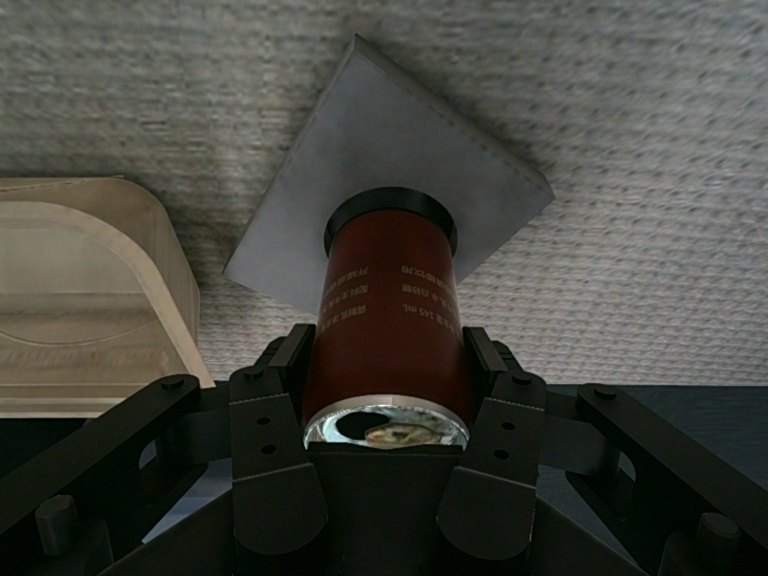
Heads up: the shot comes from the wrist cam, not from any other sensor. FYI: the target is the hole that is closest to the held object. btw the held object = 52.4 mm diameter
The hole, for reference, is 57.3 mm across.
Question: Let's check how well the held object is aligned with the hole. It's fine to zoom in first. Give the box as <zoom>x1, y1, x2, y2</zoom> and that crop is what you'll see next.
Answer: <zoom>80, 40, 510, 470</zoom>
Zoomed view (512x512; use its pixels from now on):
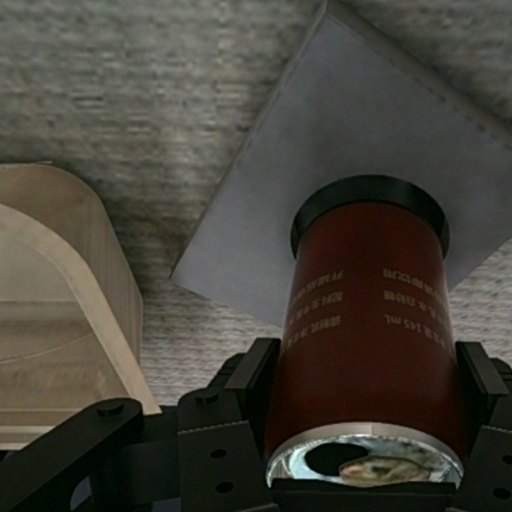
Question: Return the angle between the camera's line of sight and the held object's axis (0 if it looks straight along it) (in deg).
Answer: 40°
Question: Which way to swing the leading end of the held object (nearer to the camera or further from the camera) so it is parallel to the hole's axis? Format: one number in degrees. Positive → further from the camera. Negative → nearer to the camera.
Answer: -1
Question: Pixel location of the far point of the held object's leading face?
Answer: [370, 308]
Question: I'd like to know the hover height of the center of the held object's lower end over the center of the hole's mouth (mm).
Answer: 1.2 mm
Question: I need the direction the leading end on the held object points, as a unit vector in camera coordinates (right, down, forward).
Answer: [0.02, -0.69, 0.72]
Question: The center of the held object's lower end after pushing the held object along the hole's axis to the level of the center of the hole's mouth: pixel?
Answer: [369, 256]
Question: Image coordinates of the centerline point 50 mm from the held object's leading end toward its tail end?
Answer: [367, 365]
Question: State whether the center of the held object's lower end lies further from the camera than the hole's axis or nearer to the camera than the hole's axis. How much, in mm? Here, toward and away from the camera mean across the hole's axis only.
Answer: Further, 5.6 mm
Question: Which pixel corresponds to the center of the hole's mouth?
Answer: [369, 244]
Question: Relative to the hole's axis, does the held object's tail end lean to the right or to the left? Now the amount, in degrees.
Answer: Left, 1°
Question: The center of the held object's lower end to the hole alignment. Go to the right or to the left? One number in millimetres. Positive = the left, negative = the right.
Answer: -0.2
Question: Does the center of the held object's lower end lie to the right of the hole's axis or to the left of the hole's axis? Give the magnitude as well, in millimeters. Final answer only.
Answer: Left, 0.2 mm
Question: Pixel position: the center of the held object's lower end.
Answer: [369, 258]
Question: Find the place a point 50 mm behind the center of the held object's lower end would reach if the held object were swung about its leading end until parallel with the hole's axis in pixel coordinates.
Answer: [371, 367]
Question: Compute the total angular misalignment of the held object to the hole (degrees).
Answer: 2°
